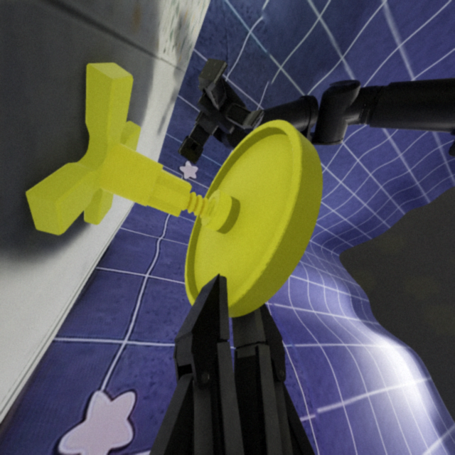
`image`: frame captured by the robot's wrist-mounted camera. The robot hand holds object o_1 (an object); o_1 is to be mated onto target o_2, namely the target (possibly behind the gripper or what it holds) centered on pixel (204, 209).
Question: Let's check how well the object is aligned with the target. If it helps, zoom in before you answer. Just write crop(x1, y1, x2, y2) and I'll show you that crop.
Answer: crop(160, 150, 260, 250)
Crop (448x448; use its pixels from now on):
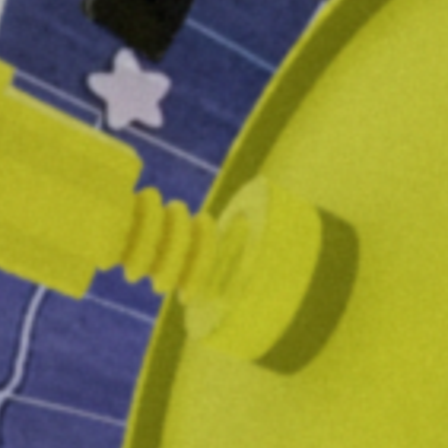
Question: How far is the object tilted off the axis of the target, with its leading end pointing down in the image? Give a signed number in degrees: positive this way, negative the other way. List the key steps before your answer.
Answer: Leading end at (223, 258)
30 mm back along its center line: (329, 305)
If it were straight, that would be at (328, 306)
The difference has a component of 1.4 px up in the image
At about 3.98 px/mm, that's 1.4 / 3.98 = 0.4 mm
Its back end leans asin(0.4 / 30) = 1° that way, so its leading end points down in the image
=> 1
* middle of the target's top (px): (199, 267)
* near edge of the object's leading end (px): (250, 268)
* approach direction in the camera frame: [-0.83, -0.35, -0.43]
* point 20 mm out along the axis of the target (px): (270, 298)
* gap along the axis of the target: 2.8 mm
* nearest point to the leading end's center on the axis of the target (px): (209, 272)
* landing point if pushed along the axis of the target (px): (213, 253)
